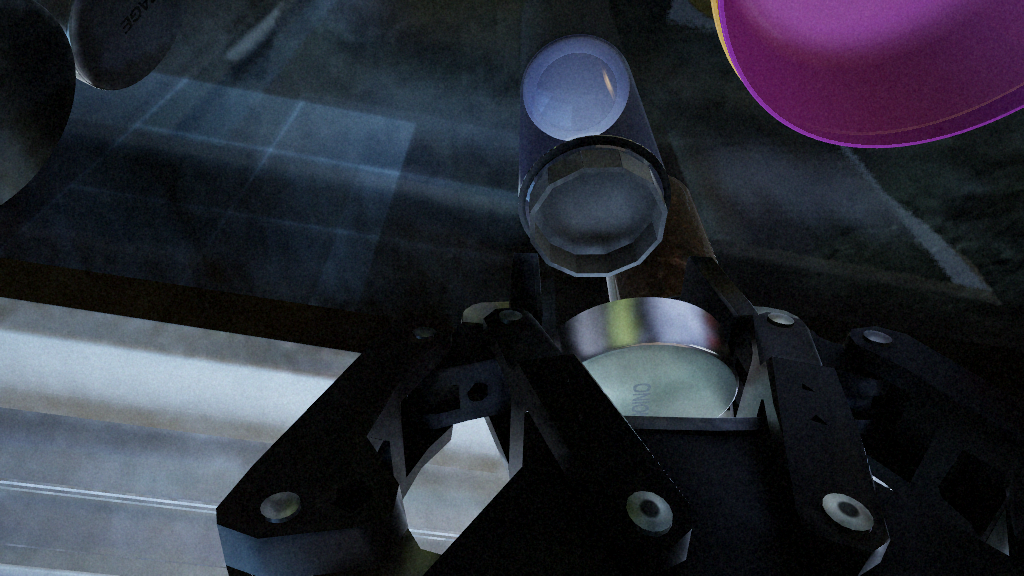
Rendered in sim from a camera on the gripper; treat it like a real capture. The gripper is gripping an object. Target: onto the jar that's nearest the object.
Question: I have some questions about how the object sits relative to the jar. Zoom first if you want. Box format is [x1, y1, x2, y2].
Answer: [440, 0, 850, 410]
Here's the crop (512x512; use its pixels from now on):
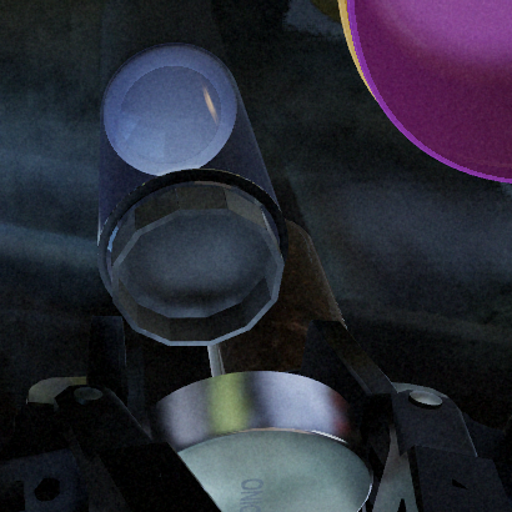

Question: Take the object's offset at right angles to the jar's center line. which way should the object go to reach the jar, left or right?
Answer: left

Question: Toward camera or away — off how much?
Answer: 14.6 mm away from the camera.

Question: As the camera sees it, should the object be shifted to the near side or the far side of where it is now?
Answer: the near side

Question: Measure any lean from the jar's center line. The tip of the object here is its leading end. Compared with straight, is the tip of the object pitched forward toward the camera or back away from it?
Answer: The tip is pitched forward toward the camera.

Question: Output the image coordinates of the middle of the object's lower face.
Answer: (240, 444)

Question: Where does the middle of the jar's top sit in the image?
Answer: (196, 283)

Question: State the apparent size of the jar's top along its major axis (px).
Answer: 173 px

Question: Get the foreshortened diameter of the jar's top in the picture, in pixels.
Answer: 136 px

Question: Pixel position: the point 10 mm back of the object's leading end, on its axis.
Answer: (248, 488)

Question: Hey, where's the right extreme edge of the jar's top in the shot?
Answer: (283, 267)

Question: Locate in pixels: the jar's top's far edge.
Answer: (207, 346)

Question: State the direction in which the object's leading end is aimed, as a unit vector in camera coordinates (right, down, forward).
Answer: [0.00, -0.74, 0.68]

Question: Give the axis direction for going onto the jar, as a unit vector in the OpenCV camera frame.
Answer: [0.02, -0.68, 0.74]

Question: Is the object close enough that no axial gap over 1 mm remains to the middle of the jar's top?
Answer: No

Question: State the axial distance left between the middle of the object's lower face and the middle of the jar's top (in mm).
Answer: 34.2 mm

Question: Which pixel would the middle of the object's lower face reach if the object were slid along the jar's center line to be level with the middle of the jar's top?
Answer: (219, 330)
